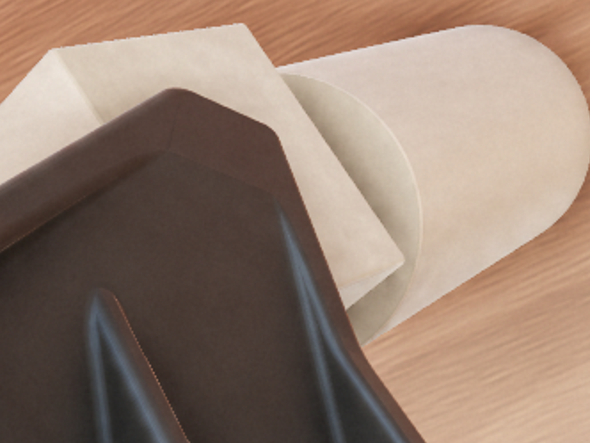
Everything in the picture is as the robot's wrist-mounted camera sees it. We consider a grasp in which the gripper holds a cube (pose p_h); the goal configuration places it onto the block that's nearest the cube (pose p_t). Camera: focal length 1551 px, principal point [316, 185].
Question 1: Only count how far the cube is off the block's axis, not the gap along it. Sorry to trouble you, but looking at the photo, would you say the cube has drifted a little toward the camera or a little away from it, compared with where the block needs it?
away
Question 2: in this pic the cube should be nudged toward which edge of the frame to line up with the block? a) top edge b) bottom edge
b
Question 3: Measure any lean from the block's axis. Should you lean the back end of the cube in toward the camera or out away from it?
toward
